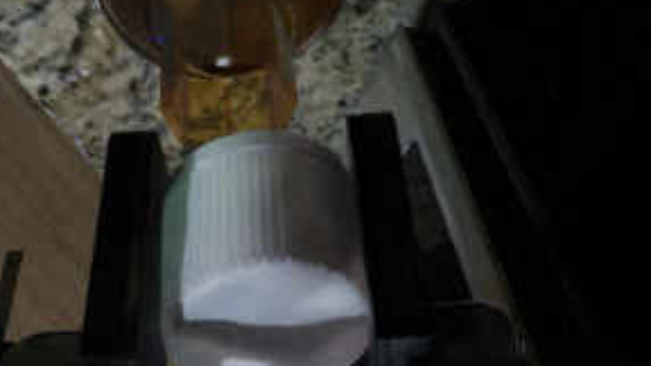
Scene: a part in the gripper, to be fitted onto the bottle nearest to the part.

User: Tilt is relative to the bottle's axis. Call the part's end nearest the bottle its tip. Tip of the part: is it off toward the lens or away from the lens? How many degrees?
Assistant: Toward the lens, 2.3°
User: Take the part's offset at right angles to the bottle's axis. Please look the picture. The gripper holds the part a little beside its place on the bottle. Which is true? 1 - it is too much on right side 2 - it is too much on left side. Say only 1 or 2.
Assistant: 1
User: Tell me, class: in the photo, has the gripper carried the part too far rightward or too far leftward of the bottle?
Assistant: It has carried it too far rightward.
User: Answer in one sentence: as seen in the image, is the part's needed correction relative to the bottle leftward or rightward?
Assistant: Its needed correction is leftward.
